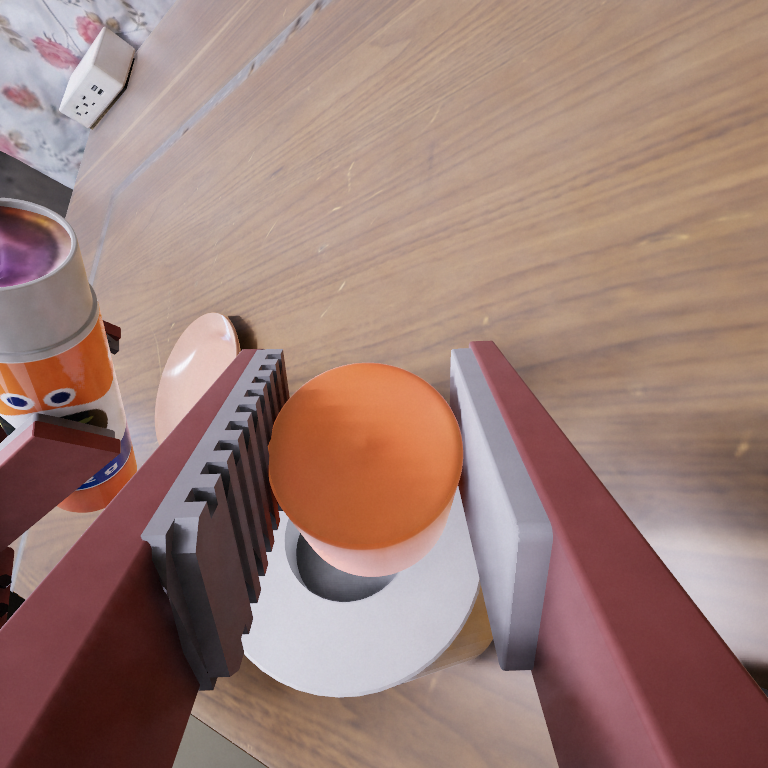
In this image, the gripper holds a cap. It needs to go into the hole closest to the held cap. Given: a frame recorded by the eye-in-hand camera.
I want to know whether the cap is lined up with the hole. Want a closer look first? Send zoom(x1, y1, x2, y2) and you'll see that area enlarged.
zoom(190, 360, 490, 660)
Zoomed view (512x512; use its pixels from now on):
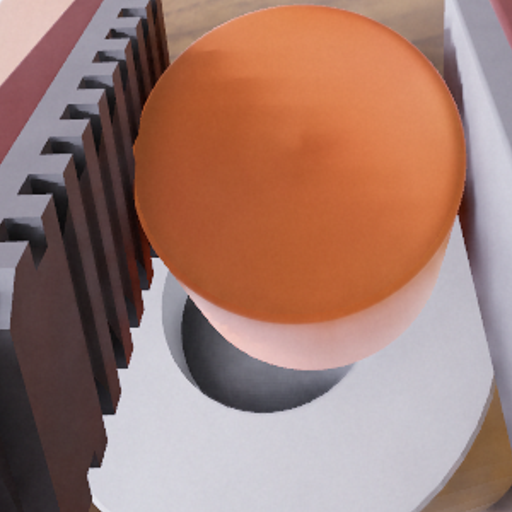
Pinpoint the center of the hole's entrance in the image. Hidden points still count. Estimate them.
(268, 296)
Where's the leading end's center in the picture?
(312, 230)
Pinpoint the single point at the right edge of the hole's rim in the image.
(375, 295)
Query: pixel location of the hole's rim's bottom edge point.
(263, 413)
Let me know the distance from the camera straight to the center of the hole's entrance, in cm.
12.7 cm
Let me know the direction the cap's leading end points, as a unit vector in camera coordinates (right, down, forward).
[0.03, 0.48, 0.88]
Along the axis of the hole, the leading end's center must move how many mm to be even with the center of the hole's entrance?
38.9 mm
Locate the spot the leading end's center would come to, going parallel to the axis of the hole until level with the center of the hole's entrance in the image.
(328, 319)
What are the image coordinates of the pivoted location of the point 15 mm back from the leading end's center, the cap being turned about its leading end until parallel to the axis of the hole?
(302, 175)
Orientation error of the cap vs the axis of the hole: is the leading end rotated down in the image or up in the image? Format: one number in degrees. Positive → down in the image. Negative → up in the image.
-3.0
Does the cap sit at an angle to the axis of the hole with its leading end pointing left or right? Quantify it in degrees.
0.5 deg left
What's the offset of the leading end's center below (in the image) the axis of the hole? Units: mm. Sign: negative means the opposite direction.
3.3
